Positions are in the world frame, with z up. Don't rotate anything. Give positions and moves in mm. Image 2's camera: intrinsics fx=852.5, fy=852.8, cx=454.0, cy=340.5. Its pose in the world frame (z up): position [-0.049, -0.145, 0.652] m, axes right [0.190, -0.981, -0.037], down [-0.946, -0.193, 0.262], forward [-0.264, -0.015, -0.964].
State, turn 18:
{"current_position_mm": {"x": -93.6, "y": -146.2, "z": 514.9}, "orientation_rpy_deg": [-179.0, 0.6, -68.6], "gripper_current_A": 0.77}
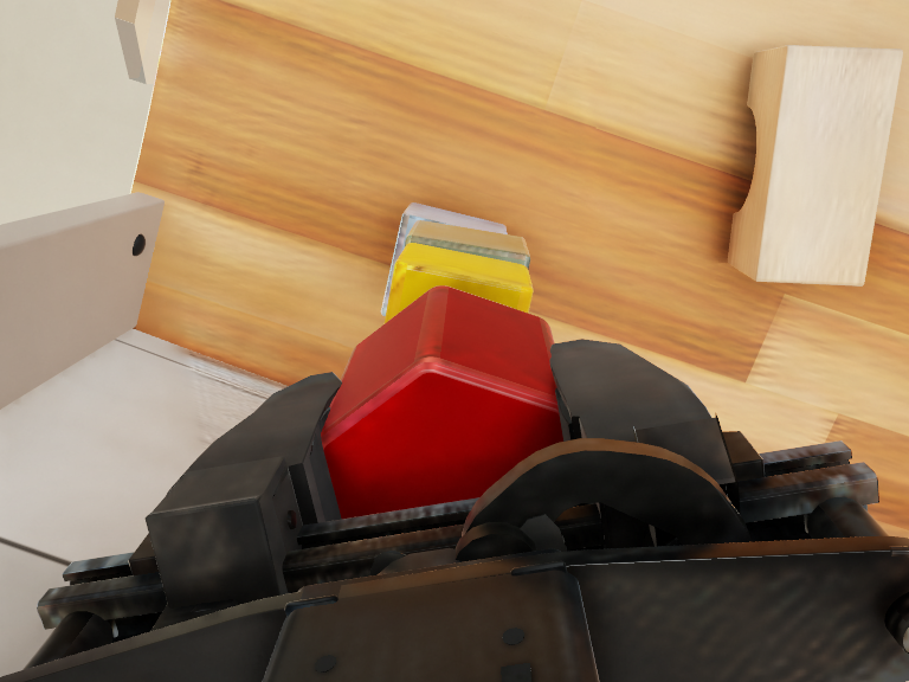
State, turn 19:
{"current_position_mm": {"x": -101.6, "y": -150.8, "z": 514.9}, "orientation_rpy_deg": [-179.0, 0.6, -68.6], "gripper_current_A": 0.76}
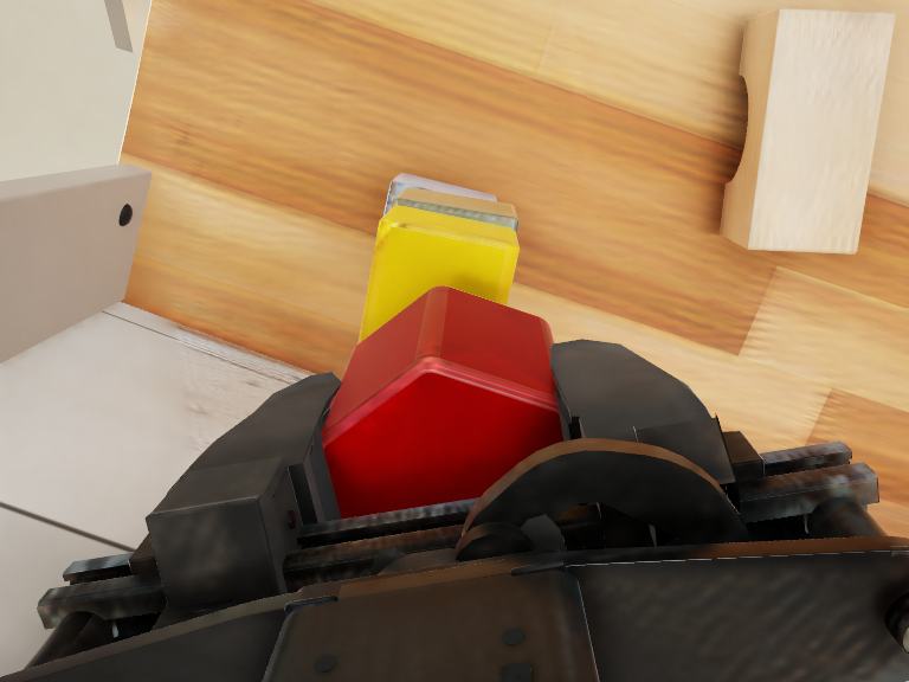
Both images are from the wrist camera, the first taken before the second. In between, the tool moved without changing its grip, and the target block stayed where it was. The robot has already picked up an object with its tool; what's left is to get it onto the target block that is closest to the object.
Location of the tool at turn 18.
{"x": -93.6, "y": -146.2, "z": 514.9}

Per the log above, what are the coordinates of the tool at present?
{"x": -101.6, "y": -150.8, "z": 514.9}

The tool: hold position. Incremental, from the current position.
{"x": 0.0, "y": 0.0, "z": 0.0}
